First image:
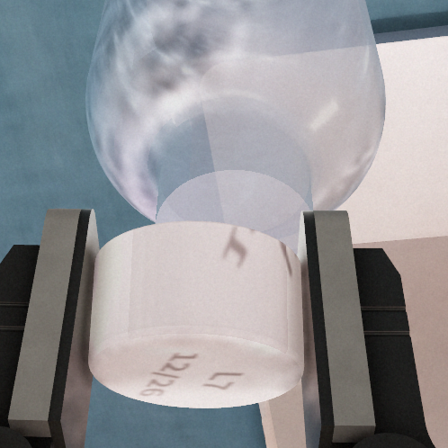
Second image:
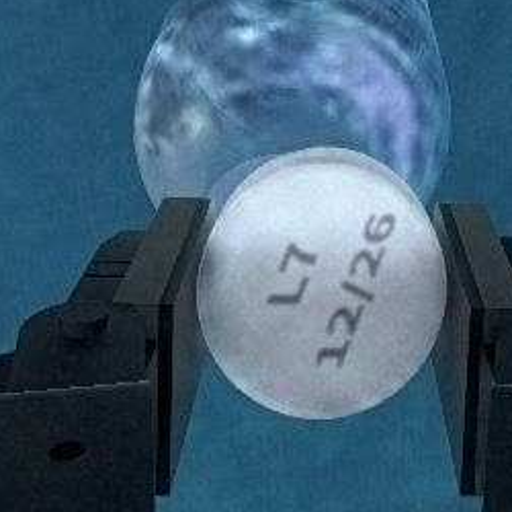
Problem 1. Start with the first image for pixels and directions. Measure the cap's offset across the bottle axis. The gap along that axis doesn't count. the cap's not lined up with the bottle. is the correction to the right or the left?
to the right

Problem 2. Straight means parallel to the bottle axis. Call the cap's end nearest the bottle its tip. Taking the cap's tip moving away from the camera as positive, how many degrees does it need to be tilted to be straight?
22°

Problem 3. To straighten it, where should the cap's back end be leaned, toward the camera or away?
It should be leaned toward the camera.
